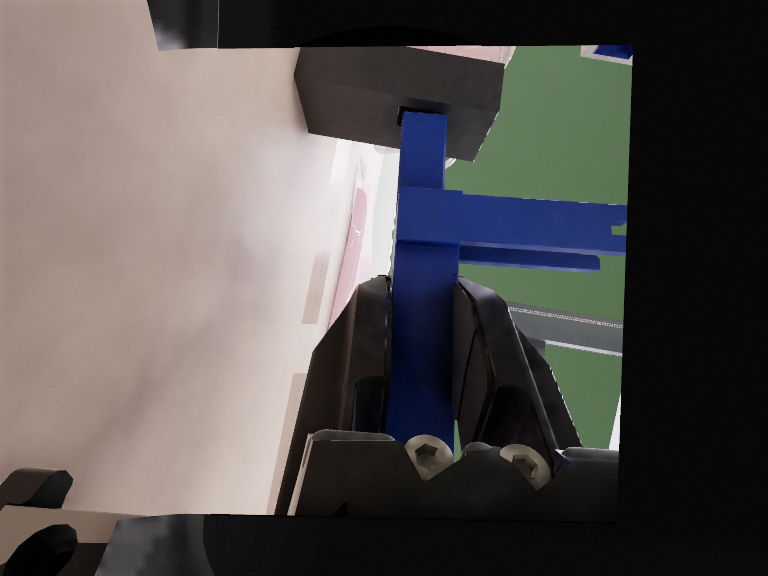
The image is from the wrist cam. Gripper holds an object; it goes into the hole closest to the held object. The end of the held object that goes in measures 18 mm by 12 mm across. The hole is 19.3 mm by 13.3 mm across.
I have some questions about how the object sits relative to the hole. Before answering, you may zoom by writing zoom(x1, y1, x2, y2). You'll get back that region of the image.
zoom(300, 30, 540, 270)
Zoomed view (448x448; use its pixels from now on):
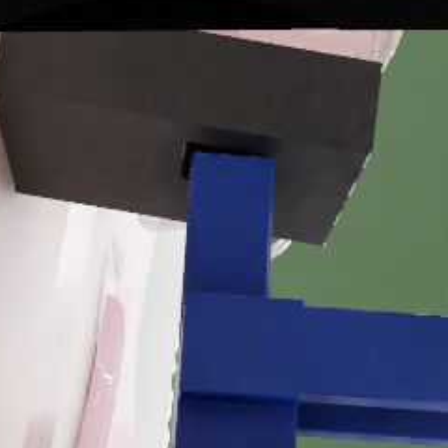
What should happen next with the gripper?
Swing the object's rear end 5.6° to the left, pivoting on its leading end. Shift the object 0.2 cm to the left and 0.4 cm further from the camera. Then guide it straight in.
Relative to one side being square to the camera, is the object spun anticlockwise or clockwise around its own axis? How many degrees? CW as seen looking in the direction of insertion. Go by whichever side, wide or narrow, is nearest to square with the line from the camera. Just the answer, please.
clockwise, 4.5°
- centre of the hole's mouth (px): (223, 167)
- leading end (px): (230, 170)
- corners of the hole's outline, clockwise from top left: (184, 140), (270, 155), (259, 192), (180, 178)
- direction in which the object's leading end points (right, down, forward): [0.07, -0.97, 0.23]
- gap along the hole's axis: 0.3 cm
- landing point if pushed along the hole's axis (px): (233, 156)
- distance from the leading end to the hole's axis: 0.5 cm
